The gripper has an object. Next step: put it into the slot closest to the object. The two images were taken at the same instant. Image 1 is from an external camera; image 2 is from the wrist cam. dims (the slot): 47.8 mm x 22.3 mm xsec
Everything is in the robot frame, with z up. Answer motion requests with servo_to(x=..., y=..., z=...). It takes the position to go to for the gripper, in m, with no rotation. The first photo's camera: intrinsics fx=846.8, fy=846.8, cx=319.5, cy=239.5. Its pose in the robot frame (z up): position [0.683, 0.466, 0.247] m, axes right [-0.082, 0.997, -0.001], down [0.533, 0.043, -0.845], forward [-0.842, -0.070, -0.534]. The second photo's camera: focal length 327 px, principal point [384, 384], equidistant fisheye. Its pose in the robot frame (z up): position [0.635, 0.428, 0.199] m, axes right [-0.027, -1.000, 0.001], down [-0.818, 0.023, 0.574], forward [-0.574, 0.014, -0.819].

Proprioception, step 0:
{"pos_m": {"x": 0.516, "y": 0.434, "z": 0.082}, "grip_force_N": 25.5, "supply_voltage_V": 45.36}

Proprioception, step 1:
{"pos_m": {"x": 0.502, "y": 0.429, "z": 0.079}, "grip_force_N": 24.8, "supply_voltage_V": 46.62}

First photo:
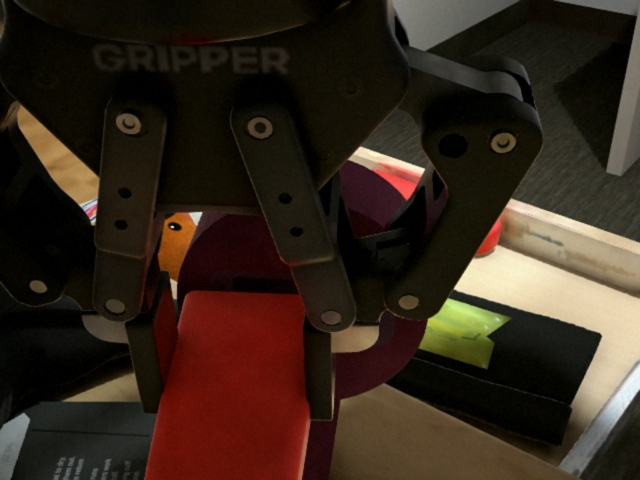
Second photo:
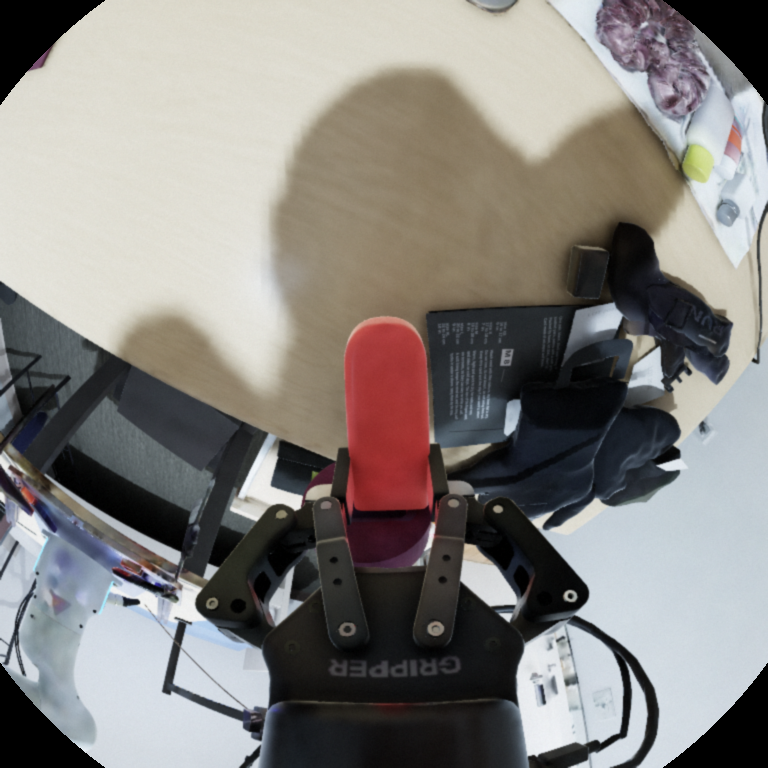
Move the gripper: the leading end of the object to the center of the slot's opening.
servo_to(x=0.500, y=0.443, z=0.080)

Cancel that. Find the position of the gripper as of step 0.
{"x": 0.516, "y": 0.434, "z": 0.082}
